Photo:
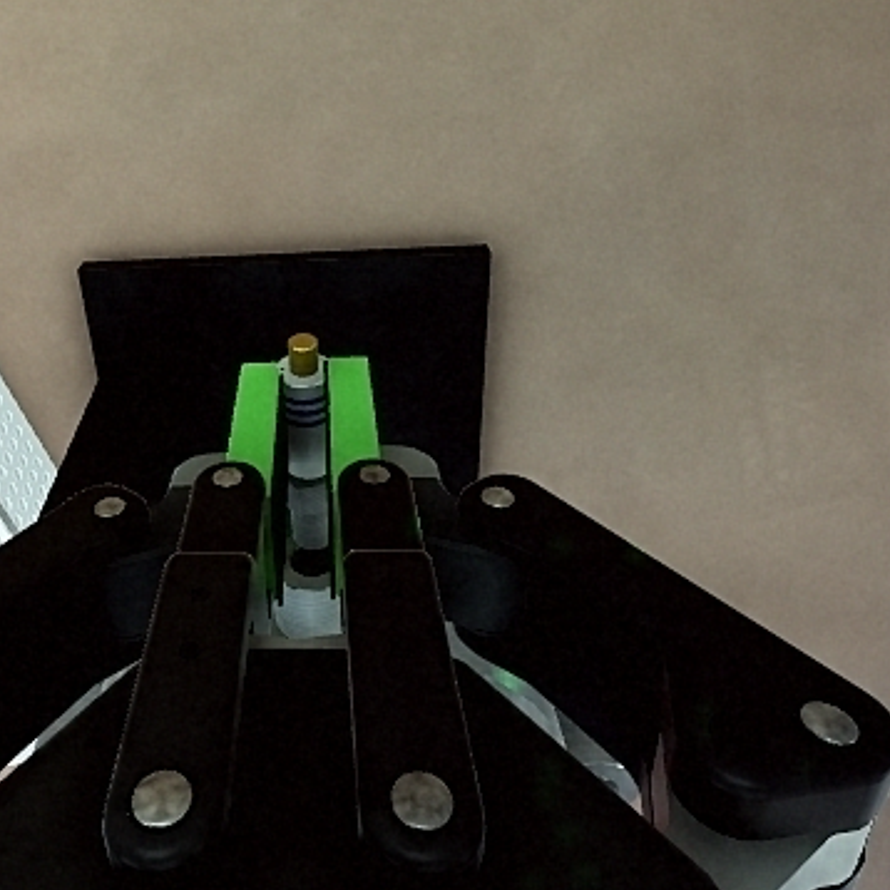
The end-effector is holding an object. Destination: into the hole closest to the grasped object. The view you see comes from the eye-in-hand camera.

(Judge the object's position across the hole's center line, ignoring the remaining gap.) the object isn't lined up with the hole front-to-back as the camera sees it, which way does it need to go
forward, toward the camera
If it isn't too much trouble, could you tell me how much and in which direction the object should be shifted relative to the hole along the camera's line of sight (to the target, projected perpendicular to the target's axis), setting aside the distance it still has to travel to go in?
4.7 mm toward the camera
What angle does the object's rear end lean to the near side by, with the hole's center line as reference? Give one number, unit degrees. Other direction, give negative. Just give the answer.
8
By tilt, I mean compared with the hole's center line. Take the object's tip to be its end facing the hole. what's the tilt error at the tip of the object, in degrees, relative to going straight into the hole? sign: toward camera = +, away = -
-8°
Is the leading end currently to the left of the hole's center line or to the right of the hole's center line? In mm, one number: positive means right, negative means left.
0.7
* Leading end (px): (313, 534)
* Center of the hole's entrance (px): (312, 559)
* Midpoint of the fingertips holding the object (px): (306, 406)
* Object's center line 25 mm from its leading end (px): (309, 459)
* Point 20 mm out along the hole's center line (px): (308, 492)
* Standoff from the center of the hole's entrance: 3.5 mm
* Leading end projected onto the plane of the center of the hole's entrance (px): (314, 546)
